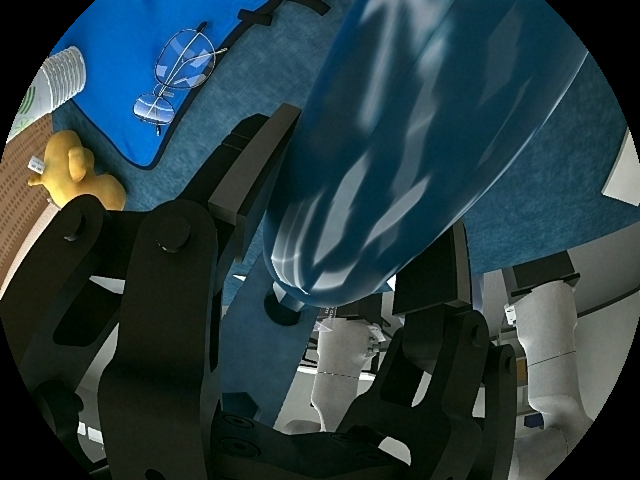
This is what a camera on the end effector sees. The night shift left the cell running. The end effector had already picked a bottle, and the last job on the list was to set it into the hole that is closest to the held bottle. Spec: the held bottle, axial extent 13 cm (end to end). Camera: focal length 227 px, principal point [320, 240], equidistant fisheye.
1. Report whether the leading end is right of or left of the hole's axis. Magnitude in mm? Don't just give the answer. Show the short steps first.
Leading end at [296, 289], hole at [287, 303]
Gap along the axis ≈ 12.2 mm
Pushed straight in, it lands at [290, 297]
Its miss has a component of 2.7 px right
Scale that way ≈ 2.02 px/mm
Offset = 2.7 / 2.02 = 1.3 mm
So: Right, 1.3 mm
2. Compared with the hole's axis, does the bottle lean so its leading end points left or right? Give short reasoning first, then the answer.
Leading end at [296, 289]
50 mm back along its center line: [349, 213]
If it were straight, that would be at [343, 224]
The difference has a component of 7.9 px right
At about 3.46 px/mm, that's 7.9 / 3.46 = 2.3 mm
Its rear end leans asin(2.3 / 50) = 3° that way, so its leading end points left
So: Left
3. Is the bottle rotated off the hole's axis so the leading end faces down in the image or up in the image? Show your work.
Leading end at [296, 289]
50 mm back along its center line: [349, 213]
If it were straight, that would be at [343, 224]
The difference has a component of 13.2 px up in the image
At about 2.91 px/mm, that's 13.2 / 2.91 = 4.5 mm
Its rear end leans asin(4.5 / 50) = 5° that way, so its leading end points down in the image
So: Down
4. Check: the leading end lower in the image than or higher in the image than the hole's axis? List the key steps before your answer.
Leading end at [296, 289], hole at [287, 303]
Gap along the axis ≈ 12.2 mm
Pushed straight in, it lands at [290, 297]
Its miss has a component of 6.3 px up in the image
Scale that way ≈ 1.94 px/mm
Offset = 6.3 / 1.94 = 3.2 mm
So: Higher
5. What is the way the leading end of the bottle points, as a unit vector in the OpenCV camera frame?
[-0.37, 0.58, 0.72]
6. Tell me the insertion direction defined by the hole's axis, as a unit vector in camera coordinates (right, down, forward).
[-0.33, 0.52, 0.79]
